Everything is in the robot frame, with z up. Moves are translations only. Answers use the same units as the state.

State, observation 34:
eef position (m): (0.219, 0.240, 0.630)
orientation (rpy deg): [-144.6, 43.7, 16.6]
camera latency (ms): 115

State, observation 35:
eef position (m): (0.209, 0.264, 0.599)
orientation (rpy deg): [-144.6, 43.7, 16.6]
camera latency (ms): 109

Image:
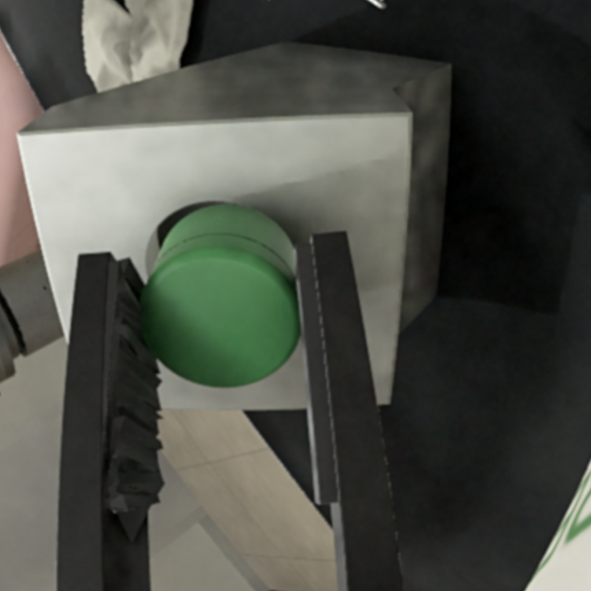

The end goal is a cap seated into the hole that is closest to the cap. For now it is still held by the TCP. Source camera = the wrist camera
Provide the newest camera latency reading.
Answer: 109 ms
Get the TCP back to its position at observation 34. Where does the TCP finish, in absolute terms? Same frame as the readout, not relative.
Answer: (0.219, 0.240, 0.630)
